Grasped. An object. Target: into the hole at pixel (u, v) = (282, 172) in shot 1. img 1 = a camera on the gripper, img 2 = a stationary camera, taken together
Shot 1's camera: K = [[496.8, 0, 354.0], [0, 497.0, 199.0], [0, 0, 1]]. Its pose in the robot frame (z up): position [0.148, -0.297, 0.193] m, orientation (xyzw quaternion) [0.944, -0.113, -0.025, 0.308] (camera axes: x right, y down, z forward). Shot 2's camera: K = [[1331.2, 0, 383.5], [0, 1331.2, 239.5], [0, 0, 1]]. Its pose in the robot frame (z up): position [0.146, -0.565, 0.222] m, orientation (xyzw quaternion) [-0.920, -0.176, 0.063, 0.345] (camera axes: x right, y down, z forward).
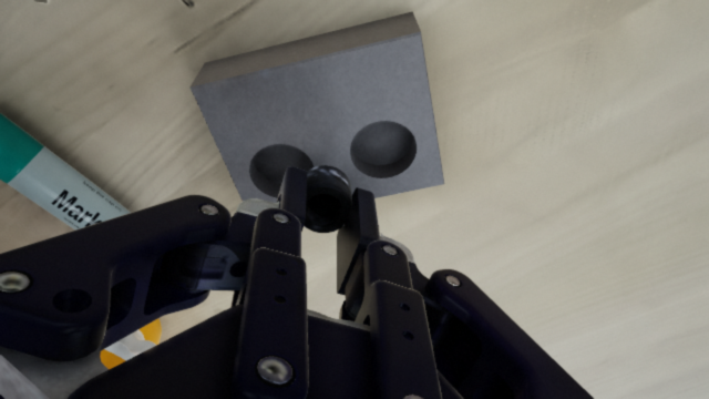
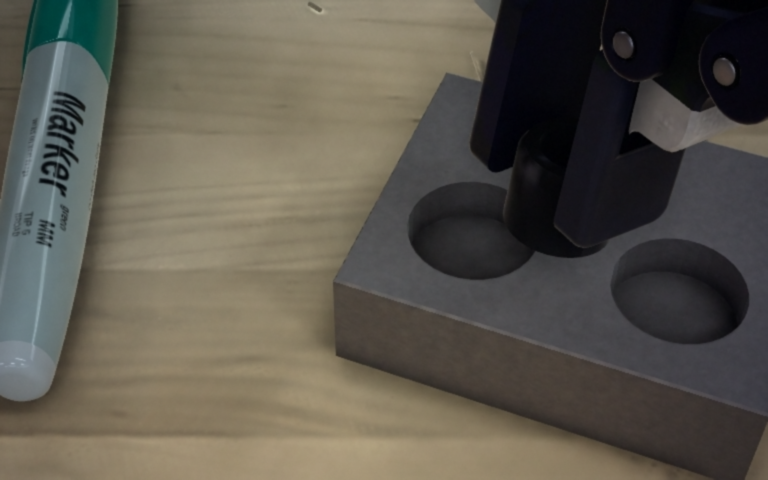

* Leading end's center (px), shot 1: (324, 189)
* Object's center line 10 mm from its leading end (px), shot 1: (324, 201)
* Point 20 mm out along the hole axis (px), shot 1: (276, 201)
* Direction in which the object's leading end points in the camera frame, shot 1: [-0.03, -0.45, 0.89]
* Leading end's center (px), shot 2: (557, 221)
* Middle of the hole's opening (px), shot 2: (473, 229)
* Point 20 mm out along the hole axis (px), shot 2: (479, 158)
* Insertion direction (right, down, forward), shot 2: [0.00, 0.66, 0.75]
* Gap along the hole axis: 13.2 mm
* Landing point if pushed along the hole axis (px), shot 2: (550, 266)
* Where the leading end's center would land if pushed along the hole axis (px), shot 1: (325, 171)

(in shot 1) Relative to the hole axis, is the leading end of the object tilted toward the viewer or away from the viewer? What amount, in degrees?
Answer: 9° away

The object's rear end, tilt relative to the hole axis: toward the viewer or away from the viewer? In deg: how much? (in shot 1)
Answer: 9° toward

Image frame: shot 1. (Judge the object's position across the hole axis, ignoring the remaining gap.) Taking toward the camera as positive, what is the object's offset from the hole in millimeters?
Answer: 3.0 mm

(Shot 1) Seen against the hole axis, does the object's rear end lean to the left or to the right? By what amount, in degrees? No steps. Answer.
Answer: 1° left

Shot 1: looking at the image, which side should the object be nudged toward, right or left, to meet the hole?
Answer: left

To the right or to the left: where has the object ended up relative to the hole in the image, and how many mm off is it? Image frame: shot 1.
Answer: To the right, 17.1 mm

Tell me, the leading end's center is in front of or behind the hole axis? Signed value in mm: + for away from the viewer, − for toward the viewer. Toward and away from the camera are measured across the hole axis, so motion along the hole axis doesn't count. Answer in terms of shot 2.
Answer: -7.3
